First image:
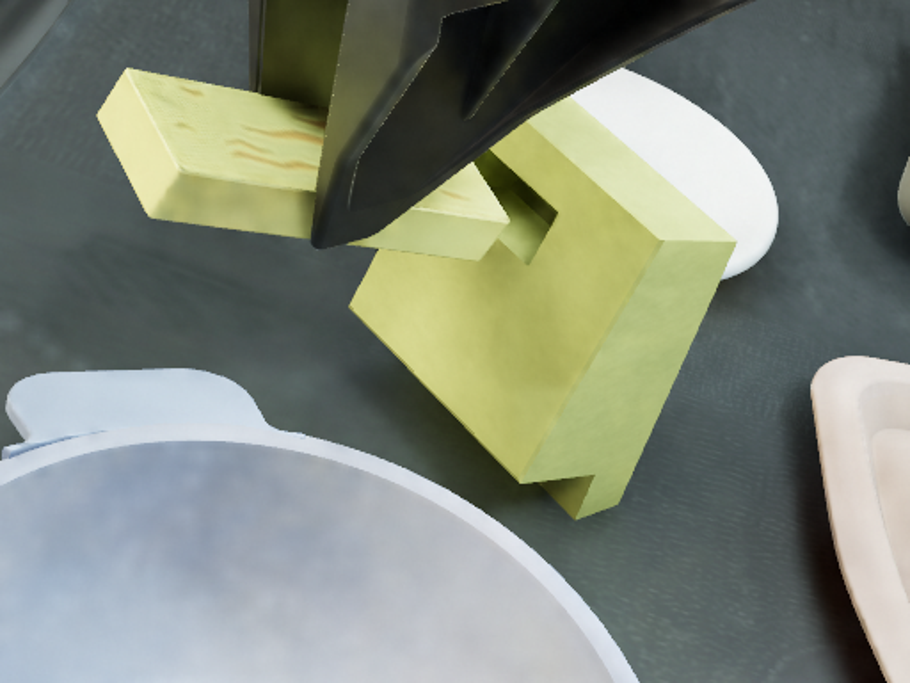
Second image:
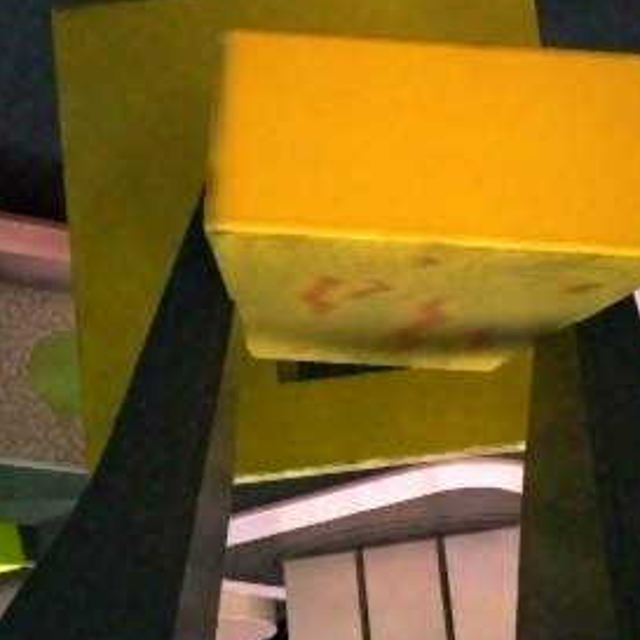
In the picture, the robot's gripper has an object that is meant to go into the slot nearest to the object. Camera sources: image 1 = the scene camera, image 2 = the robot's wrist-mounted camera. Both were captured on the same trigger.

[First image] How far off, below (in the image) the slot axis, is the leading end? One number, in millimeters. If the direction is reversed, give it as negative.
-0.4
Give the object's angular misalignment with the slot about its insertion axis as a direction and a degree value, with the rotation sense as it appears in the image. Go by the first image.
clockwise 10 deg
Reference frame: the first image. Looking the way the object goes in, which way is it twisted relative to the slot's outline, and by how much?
Clockwise, 10°
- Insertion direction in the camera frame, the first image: [0.66, -0.03, 0.75]
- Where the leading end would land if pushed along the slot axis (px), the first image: [506, 197]
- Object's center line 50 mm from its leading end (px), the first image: [259, 162]
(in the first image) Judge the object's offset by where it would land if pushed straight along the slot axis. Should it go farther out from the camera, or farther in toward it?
Farther out from the camera, 1.8 mm.
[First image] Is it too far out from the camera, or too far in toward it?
Too far in toward the camera, 1.8 mm.
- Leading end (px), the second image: [373, 313]
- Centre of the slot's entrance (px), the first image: [499, 199]
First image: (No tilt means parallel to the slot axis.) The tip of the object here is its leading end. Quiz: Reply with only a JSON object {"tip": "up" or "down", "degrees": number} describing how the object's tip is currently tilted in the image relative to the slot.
{"tip": "down", "degrees": 5}
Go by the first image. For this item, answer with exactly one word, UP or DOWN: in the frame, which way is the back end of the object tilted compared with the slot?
UP
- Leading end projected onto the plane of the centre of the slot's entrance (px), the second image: [381, 326]
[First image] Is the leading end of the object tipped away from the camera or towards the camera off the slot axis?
Towards
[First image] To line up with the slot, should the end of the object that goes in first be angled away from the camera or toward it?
away
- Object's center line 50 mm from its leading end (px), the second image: [414, 229]
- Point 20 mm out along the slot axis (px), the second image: [378, 287]
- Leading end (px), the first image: [467, 196]
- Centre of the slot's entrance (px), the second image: [390, 313]
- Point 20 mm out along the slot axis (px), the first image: [430, 196]
